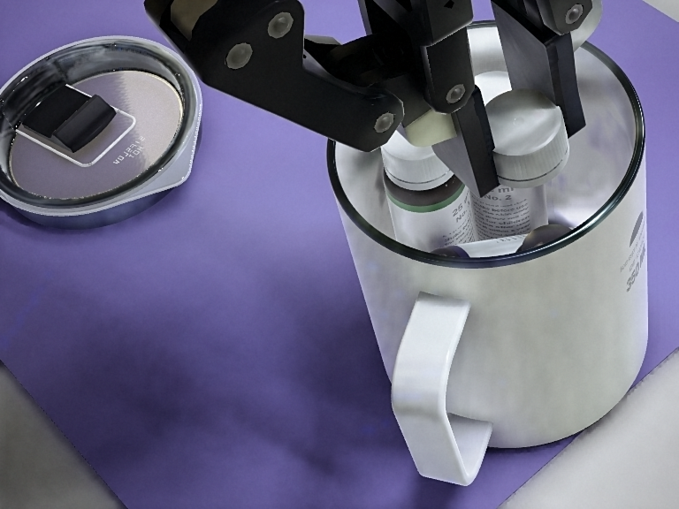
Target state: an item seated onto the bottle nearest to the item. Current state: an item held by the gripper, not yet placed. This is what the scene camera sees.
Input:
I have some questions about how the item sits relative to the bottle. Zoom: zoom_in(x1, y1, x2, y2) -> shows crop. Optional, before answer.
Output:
zoom_in(390, 90, 670, 370)
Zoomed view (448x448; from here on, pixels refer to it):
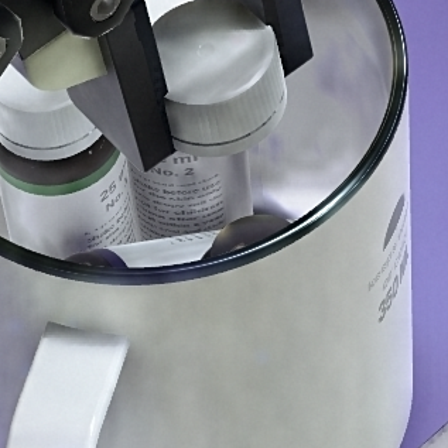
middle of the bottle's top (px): [258, 253]
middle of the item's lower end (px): [217, 102]
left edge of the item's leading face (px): [149, 113]
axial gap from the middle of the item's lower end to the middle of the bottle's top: 32.8 mm
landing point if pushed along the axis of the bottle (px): [232, 227]
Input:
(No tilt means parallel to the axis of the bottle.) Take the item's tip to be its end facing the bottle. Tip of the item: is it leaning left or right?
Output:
Right.
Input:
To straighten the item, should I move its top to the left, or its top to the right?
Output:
Top to the right
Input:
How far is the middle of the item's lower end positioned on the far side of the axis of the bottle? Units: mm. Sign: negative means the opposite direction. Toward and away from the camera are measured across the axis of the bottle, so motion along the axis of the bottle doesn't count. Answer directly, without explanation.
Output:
5.9
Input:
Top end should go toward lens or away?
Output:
away
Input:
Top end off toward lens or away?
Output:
toward
